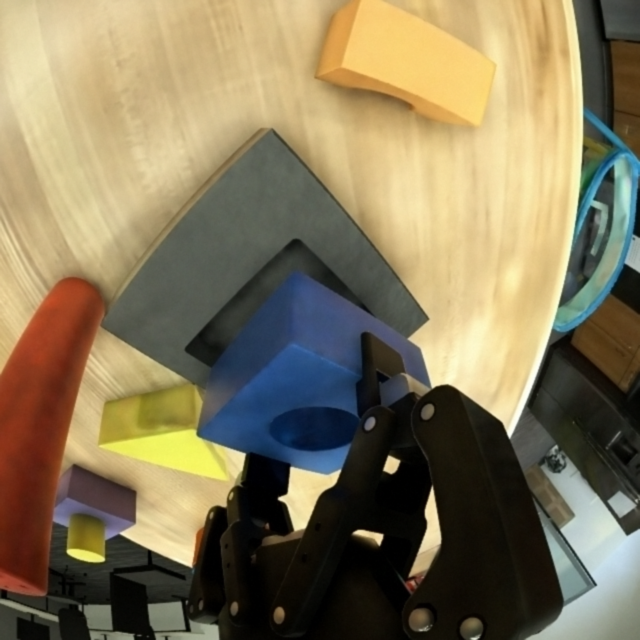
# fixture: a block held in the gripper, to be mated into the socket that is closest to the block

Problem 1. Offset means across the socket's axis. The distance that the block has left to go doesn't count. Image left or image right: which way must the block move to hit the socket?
Image left
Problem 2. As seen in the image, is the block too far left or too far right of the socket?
Too far right
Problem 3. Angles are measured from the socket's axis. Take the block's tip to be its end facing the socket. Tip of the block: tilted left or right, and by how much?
Right by 16°
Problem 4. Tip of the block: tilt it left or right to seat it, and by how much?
Left by 16°
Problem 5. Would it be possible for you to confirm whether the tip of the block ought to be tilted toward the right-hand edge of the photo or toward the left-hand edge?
It ought to be tilted toward the left-hand edge.
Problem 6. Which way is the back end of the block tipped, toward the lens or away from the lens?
Away from the lens
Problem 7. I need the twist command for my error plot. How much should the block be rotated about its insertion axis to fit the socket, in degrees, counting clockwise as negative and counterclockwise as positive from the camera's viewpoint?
-13°
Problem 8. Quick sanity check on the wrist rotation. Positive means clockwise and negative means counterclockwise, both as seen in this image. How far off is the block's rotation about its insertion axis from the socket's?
-13°
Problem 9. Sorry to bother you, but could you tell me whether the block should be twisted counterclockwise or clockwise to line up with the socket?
Clockwise
